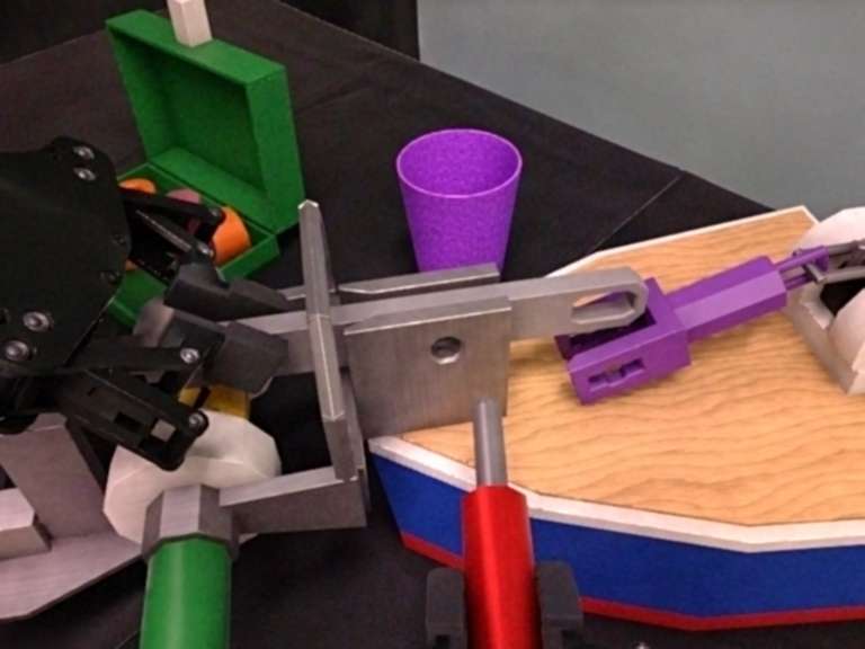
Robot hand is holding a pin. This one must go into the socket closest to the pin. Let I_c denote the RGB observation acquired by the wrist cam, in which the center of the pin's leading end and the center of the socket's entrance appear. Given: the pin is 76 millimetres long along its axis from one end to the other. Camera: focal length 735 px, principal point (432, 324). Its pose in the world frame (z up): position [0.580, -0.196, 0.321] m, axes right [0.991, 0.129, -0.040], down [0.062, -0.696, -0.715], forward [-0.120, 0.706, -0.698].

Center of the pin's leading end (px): (485, 397)
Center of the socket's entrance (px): (447, 349)
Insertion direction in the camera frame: [-0.17, -0.69, 0.71]
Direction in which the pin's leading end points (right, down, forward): [-0.01, -0.71, 0.70]
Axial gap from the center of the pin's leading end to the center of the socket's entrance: 22.7 mm
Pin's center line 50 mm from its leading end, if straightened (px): (532, 560)
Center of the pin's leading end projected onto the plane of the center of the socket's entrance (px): (469, 341)

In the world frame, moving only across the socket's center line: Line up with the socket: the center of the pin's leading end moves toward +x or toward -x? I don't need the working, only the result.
-x

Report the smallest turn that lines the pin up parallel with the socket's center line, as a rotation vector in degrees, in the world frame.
[-1, 0, 9]

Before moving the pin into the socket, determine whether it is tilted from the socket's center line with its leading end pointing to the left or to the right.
Right

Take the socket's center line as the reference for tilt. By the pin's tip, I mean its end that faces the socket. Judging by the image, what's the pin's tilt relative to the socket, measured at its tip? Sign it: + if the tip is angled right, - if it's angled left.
9°

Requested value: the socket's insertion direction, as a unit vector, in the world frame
[-0.29, 0.96, 0.01]

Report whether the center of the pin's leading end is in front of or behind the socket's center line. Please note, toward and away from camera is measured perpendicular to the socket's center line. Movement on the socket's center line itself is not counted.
In front

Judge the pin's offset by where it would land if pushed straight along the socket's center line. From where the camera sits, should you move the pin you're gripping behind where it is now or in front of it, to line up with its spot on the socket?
Behind

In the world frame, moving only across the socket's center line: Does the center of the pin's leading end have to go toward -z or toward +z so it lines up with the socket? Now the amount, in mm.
-z, 2.3 mm
